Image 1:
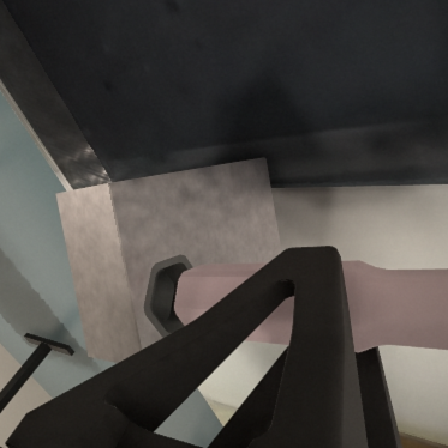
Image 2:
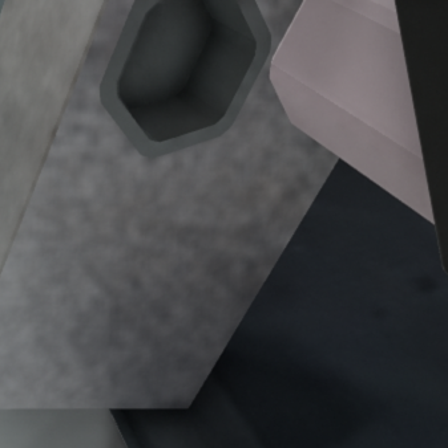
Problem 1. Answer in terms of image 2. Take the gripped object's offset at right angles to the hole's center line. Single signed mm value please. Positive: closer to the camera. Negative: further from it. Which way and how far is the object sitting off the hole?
-2.7
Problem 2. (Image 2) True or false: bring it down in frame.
True
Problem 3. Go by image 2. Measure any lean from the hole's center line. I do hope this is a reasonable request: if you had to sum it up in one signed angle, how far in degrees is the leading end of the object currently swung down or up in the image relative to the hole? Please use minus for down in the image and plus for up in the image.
+2°
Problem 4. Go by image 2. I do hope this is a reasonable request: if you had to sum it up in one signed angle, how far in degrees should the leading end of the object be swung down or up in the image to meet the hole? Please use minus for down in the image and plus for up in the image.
-2°
